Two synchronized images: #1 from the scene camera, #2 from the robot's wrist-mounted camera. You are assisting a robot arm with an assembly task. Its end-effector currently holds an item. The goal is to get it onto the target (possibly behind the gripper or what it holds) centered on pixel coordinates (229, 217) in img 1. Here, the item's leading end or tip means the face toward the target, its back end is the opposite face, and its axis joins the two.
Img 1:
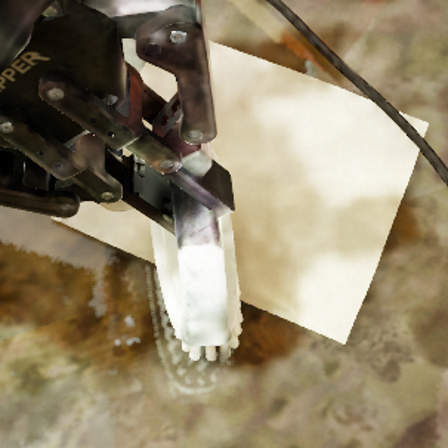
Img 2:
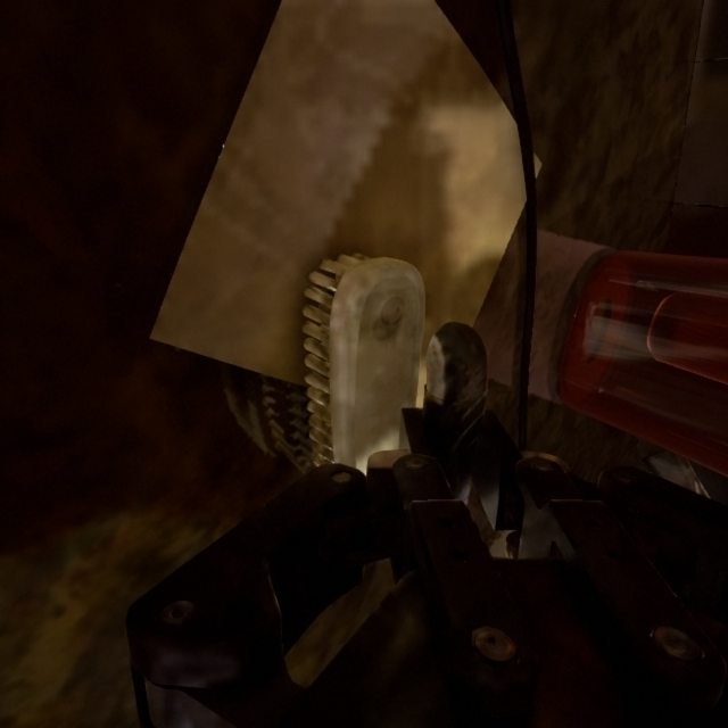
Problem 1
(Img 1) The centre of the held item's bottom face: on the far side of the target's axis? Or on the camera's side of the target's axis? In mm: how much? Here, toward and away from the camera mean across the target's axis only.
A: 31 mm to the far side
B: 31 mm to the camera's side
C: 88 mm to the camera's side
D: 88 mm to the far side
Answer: B

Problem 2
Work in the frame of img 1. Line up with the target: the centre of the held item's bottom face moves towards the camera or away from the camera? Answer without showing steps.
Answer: away

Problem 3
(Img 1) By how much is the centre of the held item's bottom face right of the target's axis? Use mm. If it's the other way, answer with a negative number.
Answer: -13

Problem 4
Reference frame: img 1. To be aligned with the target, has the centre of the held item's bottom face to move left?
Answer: no

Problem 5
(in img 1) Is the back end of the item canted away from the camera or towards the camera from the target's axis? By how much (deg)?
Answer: 0°

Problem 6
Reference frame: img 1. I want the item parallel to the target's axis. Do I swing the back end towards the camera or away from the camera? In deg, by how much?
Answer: 0°

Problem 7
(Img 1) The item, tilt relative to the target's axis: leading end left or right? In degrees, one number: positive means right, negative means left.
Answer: +1

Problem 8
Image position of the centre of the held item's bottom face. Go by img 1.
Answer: (197, 263)

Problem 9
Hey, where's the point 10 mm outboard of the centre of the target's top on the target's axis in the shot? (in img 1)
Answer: (231, 207)

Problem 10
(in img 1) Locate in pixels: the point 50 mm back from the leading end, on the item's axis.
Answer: (201, 207)

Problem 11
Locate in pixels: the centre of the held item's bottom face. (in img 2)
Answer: (342, 381)

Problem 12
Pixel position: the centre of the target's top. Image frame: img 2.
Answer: (374, 307)

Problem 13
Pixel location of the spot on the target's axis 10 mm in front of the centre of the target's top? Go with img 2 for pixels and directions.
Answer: (392, 313)

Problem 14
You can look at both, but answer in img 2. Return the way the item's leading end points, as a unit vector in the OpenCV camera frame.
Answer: [-0.65, -0.31, 0.69]

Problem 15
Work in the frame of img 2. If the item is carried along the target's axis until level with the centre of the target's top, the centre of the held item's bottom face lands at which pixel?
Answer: (337, 378)

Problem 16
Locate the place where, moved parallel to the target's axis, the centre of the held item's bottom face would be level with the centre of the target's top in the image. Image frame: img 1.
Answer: (196, 266)

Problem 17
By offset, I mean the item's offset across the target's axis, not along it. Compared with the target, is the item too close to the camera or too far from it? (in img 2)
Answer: Too close

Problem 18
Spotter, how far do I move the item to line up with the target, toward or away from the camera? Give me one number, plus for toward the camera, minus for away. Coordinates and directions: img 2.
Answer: -4 mm
